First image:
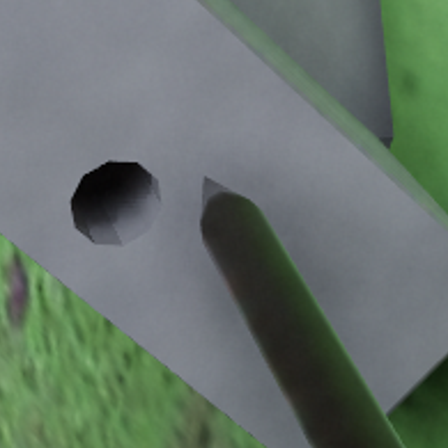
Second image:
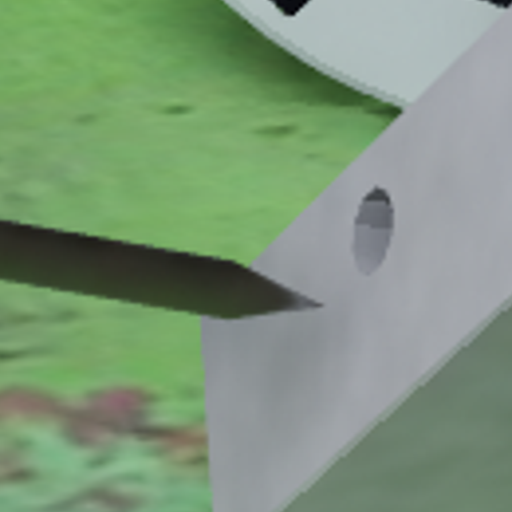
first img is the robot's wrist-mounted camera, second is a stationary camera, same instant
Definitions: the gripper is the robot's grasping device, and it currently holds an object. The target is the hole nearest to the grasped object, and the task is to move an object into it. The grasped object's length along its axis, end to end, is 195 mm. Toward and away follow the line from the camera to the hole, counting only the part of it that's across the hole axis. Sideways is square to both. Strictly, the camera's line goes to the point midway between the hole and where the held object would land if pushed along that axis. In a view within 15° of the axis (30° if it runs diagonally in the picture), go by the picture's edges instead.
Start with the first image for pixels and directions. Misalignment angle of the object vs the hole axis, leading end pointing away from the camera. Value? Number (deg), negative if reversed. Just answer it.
-5

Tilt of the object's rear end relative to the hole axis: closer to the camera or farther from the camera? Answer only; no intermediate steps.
farther

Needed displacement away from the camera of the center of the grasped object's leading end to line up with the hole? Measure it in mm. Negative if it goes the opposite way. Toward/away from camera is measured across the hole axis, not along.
0.2
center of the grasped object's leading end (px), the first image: [203, 175]
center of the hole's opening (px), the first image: [116, 203]
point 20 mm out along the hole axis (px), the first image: [162, 293]
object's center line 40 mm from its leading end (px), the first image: [340, 418]
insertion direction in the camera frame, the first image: [-0.22, -0.35, 0.91]
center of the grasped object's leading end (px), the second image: [325, 306]
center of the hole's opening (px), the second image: [372, 231]
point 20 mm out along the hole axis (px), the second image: [190, 199]
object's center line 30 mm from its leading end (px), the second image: [38, 256]
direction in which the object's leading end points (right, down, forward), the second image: [0.95, 0.17, 0.26]
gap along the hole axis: 4.7 mm
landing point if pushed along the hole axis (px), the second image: [367, 314]
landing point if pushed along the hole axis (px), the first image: [192, 157]
